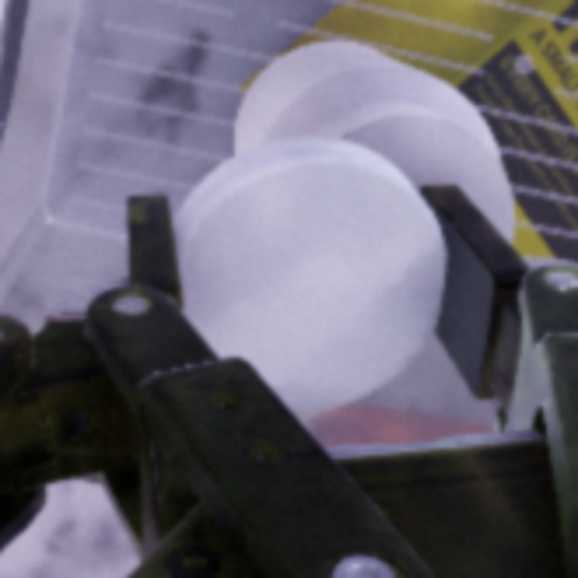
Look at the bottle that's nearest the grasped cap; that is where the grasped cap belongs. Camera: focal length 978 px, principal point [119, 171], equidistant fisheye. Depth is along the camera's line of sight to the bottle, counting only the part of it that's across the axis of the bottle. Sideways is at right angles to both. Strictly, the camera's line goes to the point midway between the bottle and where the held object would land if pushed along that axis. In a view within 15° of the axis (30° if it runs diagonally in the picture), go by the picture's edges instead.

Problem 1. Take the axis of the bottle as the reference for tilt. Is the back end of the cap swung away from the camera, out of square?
Yes
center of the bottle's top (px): [406, 228]
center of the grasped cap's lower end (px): [299, 264]
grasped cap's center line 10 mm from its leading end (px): [310, 292]
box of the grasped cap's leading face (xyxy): [163, 135, 430, 379]
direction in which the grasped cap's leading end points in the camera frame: [-0.02, -0.36, 0.93]
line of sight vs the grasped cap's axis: 29 degrees
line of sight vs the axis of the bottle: 20 degrees
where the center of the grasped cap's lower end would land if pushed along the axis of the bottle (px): [295, 256]
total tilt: 10 degrees
